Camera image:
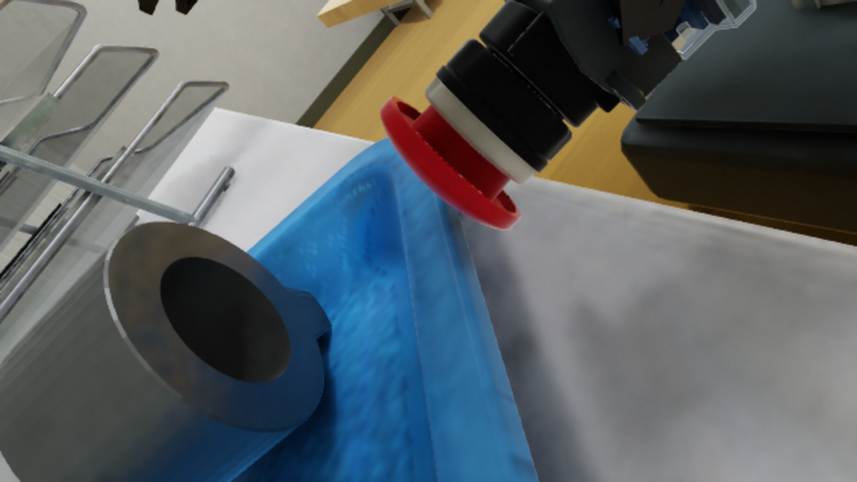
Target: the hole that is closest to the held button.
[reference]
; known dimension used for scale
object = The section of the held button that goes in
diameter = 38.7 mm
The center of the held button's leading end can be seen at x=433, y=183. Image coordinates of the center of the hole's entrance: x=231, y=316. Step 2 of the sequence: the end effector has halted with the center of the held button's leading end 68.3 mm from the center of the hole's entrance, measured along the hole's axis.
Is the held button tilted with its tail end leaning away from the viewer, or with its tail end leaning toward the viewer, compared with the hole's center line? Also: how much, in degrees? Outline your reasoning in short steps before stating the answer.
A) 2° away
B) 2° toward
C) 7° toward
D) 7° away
If it were straight, the held button would be seen about 81° from end-on
It's seen about 79° from end-on
Its tail end leans 81 - 79 = 2° toward the viewer, so its leading end points away from the viewer
Final answer: B
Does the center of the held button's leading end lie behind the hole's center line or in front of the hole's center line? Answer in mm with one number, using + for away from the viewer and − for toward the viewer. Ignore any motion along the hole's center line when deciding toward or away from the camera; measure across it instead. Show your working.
Leading end at x=433, y=183, hole at x=231, y=316
Gap along the axis ≈ 68.3 mm
Pushed straight in, it lands at x=234, y=360
Its miss has a component of 27.9 px toward the viewer
Scale that way ≈ 2.3 px/mm
Offset = 27.9 / 2.3 = 12.1 mm
Final answer: -12.1
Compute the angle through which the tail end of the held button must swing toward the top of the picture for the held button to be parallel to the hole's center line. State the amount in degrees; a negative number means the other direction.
-6
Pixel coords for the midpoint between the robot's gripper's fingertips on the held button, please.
x=608, y=17
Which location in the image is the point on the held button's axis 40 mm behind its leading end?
x=563, y=41
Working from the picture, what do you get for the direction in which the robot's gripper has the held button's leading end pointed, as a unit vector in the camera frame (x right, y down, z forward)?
[-0.66, 0.70, 0.27]
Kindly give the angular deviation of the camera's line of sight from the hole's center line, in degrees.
57°
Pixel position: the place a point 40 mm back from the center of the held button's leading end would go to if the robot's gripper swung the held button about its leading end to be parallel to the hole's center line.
x=576, y=56
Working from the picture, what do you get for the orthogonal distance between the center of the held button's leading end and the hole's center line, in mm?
15.1 mm
